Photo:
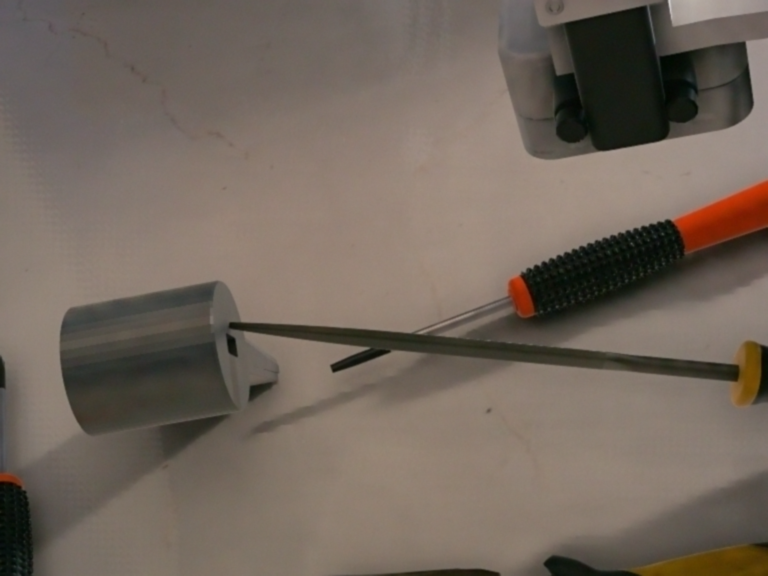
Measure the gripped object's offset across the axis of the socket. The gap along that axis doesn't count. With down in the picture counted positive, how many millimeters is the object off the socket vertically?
-4.6 mm
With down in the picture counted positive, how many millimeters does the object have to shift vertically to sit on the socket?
4.6 mm
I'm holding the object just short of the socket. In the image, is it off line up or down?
up
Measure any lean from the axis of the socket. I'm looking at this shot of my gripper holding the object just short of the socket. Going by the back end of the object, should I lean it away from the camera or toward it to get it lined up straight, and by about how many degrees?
Toward the camera, 2°
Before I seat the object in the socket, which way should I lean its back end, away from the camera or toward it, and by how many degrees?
Toward the camera, by 2 degrees.
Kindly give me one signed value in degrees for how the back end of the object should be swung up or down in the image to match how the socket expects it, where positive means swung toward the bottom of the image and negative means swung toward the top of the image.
-15°
